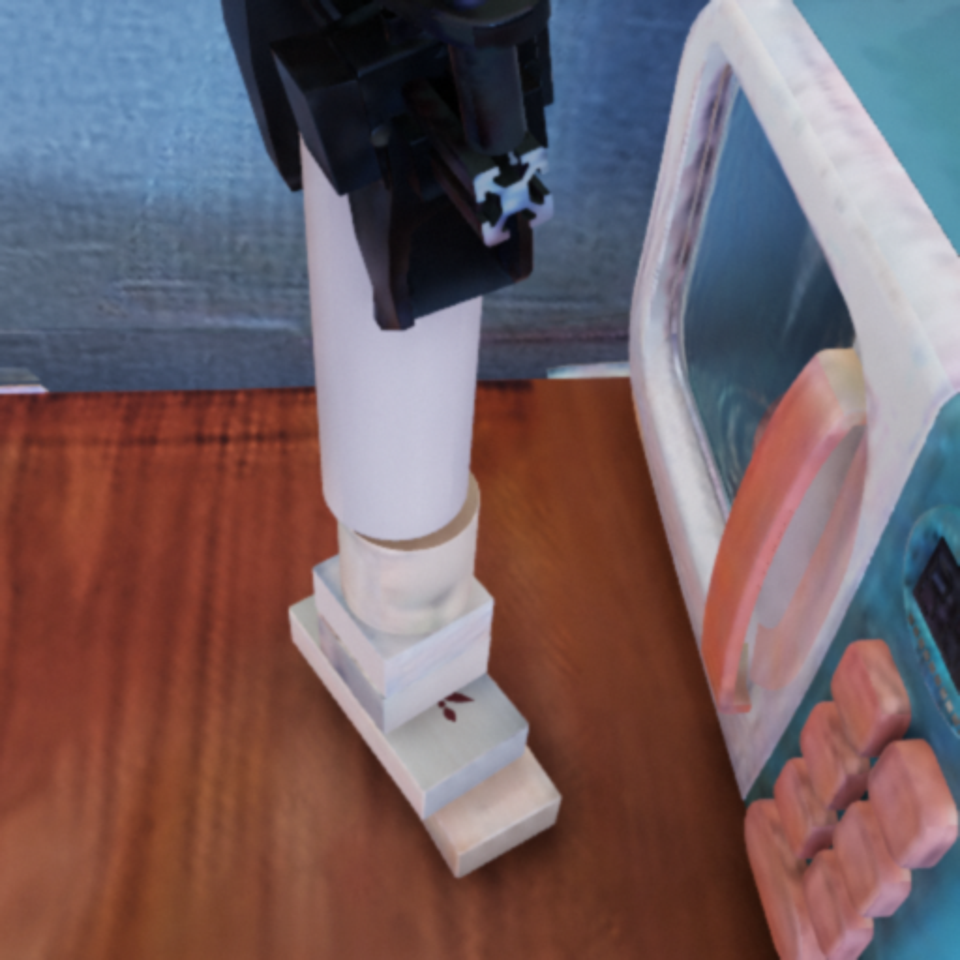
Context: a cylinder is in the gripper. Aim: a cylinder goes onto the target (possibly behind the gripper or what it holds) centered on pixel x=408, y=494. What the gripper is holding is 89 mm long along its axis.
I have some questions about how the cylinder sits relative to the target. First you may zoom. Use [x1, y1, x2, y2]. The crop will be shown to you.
[270, 320, 580, 630]
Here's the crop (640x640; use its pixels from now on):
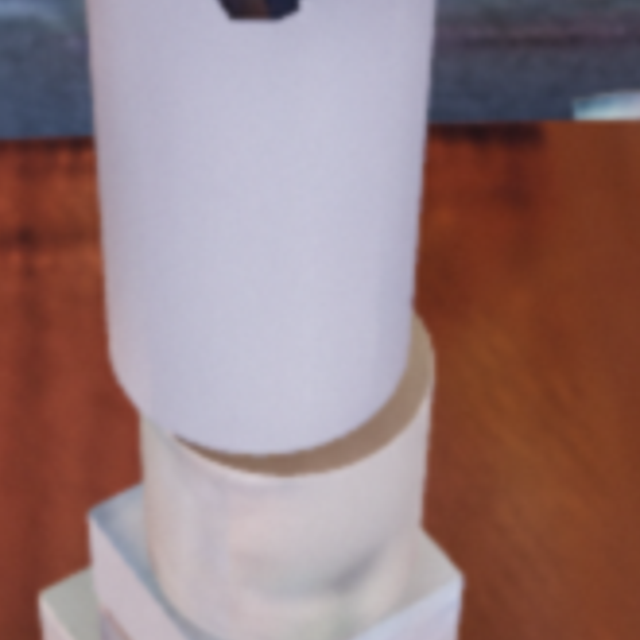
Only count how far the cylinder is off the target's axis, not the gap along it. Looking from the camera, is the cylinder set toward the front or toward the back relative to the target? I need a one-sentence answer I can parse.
It is set toward the back.
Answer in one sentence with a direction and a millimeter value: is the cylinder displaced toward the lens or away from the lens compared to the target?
It is displaced 2 mm away from the lens.
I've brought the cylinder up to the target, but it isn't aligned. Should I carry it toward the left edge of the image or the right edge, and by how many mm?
The right edge, 3 mm
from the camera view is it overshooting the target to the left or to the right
to the left
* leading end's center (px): (259, 340)
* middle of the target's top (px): (285, 359)
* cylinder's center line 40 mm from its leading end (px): (261, 35)
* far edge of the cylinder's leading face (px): (261, 233)
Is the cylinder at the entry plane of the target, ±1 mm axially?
yes
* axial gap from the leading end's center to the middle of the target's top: 0 mm
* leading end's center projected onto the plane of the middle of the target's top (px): (259, 343)
